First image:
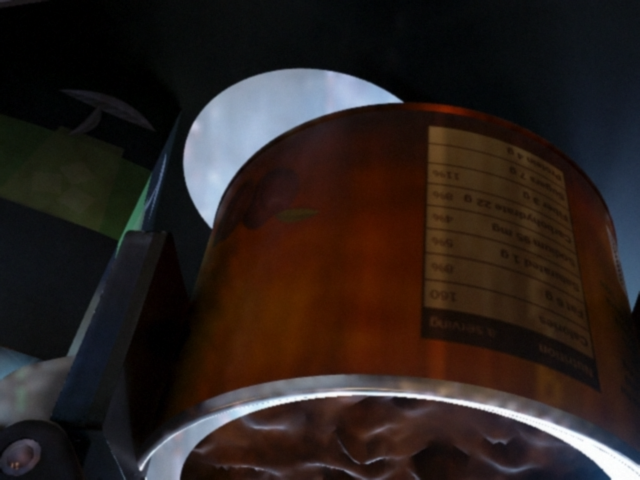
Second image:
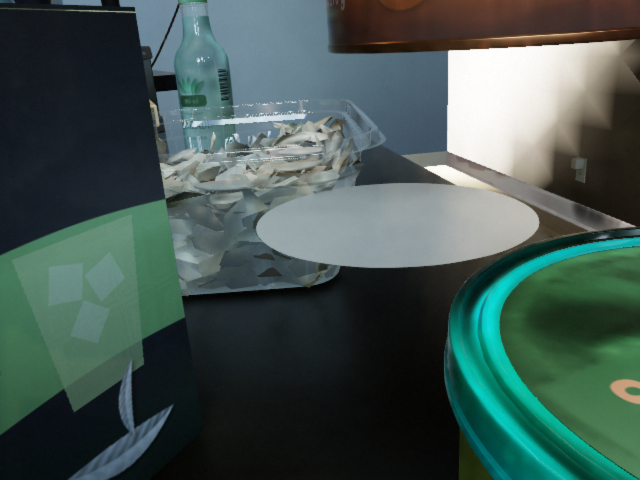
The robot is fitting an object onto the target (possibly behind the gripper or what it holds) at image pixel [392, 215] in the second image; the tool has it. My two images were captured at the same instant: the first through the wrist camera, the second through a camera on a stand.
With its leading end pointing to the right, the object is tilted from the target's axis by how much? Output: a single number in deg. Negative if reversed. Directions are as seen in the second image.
-1
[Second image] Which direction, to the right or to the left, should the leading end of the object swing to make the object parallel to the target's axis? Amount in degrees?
right, 1 deg
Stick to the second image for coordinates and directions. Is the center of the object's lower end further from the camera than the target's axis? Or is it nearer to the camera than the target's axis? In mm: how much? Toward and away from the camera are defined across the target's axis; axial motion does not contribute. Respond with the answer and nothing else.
further, 15 mm
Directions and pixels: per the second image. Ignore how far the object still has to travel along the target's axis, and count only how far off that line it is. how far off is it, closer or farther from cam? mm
farther, 15 mm
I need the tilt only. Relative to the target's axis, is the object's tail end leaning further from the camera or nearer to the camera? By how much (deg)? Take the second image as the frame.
nearer, 1 deg
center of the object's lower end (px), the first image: [407, 266]
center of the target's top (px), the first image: [314, 185]
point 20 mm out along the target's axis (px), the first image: [303, 236]
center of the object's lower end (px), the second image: [494, 42]
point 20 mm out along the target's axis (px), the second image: [391, 138]
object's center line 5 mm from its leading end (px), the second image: [495, 20]
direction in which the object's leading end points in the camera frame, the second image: [0.06, 0.94, 0.35]
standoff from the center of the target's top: 41 mm
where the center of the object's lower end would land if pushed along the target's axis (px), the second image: [489, 199]
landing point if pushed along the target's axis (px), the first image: [414, 151]
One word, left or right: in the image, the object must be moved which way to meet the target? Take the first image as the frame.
left
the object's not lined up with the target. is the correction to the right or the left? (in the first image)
to the left
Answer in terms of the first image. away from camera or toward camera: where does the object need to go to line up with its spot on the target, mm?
away from camera, 16 mm
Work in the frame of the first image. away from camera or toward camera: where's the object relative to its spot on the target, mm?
toward camera, 16 mm
